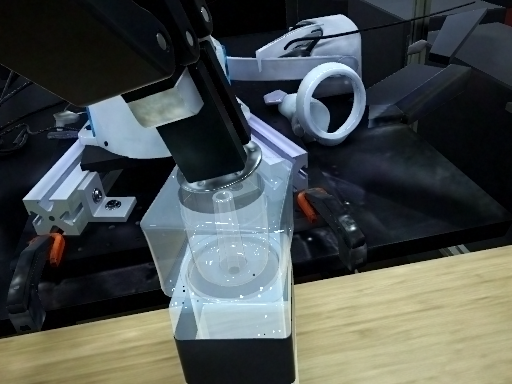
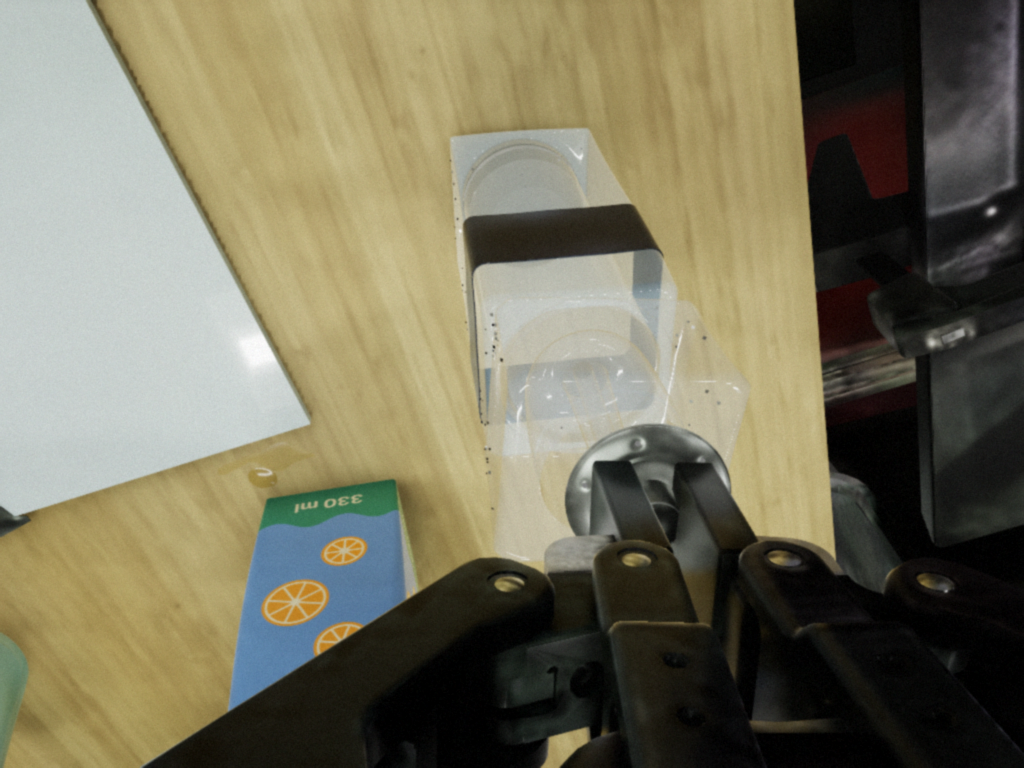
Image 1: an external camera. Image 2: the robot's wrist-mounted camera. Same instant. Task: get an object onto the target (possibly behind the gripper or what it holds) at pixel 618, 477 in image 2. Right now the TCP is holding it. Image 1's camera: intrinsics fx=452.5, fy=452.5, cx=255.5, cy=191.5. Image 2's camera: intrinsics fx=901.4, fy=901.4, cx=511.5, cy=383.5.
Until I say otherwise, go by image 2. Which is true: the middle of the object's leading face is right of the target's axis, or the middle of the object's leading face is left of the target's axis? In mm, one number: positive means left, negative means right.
-4.0
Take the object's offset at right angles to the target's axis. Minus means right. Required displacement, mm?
4.0 mm
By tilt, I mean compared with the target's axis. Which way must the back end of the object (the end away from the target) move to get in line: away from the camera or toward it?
Away from the camera
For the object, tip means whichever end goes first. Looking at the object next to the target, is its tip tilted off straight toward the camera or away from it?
Its tip is tilted off away from the camera.
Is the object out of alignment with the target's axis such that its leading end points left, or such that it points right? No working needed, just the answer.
Right
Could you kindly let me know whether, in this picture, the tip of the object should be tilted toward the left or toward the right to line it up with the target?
The tip should be tilted toward the left.
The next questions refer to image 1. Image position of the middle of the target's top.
(221, 187)
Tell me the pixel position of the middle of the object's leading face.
(219, 164)
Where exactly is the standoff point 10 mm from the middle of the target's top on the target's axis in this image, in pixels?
(217, 163)
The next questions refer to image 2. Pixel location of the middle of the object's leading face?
(647, 497)
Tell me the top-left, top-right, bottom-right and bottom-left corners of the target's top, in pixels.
(511, 378), (756, 378), (708, 560), (494, 565)
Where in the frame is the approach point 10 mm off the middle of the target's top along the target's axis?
(630, 510)
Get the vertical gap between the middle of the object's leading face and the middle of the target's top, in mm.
7.0
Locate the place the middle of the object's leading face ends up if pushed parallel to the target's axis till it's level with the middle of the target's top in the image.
(639, 474)
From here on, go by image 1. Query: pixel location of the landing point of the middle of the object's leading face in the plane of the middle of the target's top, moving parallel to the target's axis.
(222, 181)
